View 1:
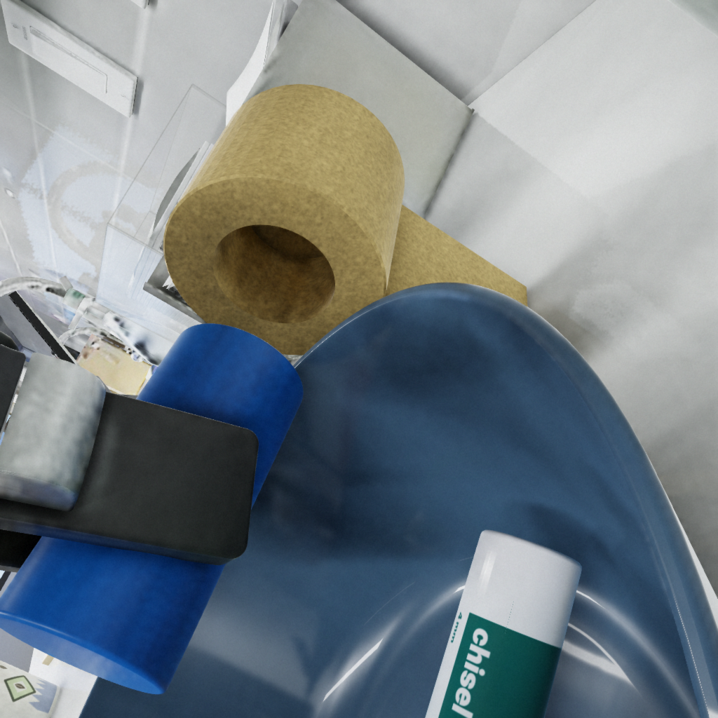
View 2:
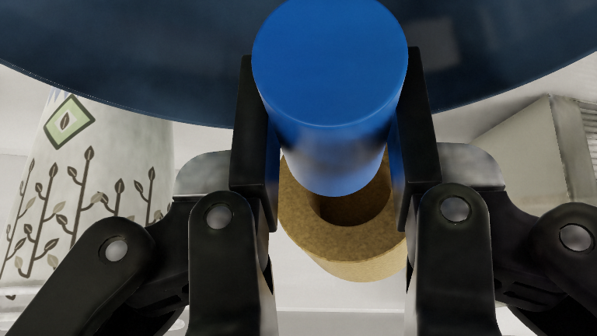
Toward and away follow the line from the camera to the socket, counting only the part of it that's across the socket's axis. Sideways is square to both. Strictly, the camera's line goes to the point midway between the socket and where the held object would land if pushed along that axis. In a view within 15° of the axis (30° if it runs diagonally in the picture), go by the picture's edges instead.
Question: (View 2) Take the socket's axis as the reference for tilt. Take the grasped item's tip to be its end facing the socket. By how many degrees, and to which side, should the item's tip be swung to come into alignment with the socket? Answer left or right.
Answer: 6 degrees, right
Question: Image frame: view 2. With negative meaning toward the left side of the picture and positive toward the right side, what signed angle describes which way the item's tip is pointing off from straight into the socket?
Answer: -6°
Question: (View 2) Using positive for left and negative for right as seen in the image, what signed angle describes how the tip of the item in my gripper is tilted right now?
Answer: 6°
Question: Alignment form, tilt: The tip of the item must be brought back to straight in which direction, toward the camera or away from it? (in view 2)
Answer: The tip must be brought back 8° toward the camera.
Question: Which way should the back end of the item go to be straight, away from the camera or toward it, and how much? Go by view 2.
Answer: Away from the camera, 8 degrees.
